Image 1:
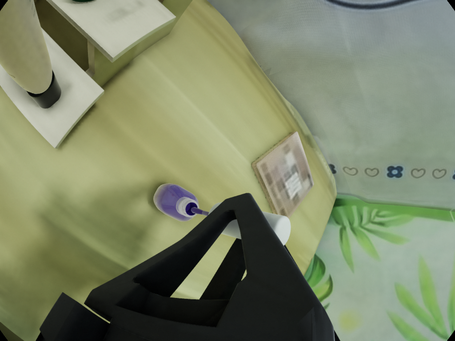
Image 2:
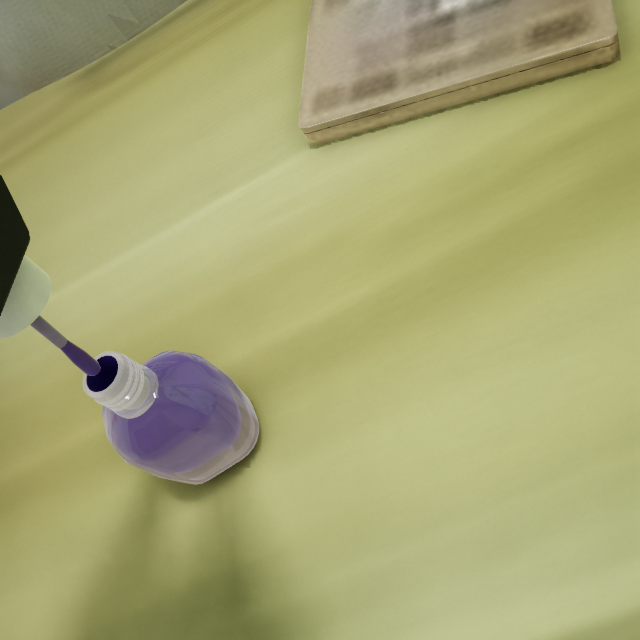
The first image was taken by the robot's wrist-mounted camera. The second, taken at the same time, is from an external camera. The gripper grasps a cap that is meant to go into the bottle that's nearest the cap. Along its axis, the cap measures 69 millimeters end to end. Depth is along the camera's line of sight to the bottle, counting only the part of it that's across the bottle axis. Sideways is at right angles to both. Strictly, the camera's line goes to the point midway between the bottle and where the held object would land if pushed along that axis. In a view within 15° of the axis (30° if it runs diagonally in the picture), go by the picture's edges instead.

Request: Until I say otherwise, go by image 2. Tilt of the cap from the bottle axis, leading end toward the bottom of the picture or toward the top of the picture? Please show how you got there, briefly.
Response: Leading end at [95, 370]
20 mm back along its center line: [40, 324]
If it were straight, that would be at [32, 335]
The difference has a component of 13.2 px toward the top of the picture
At about 4.84 px/mm, that's 13.2 / 4.84 = 2.7 mm
Its tail end leans asin(2.7 / 20) = 8° that way, so its leading end points toward the bottom of the picture
Answer: Down
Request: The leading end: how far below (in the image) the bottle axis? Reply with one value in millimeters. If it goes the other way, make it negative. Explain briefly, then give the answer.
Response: Leading end at [95, 370], bottle at [101, 373]
Gap along the axis ≈ 2.1 mm
Pushed straight in, it lands at [101, 374]
Its miss has a component of 1.0 px toward the bottom of the picture
Scale that way ≈ 4.34 px/mm
Offset = 1.0 / 4.34 = 0.2 mm
Answer: 0.2
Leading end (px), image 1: [192, 209]
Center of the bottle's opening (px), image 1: [191, 209]
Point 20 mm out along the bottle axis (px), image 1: [205, 214]
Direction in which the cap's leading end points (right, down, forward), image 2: [0.34, 0.55, 0.76]
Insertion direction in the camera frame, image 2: [0.41, 0.43, 0.80]
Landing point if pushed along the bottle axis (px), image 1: [191, 209]
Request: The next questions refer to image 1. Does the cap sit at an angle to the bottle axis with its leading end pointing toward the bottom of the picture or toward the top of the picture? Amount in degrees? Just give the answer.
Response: 4° down
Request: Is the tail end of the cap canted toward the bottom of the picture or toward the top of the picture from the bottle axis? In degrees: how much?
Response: 4° up
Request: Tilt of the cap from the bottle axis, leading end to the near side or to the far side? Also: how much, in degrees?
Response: 7° to the near side
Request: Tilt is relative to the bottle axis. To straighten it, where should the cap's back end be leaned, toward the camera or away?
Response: It should be leaned toward the camera.
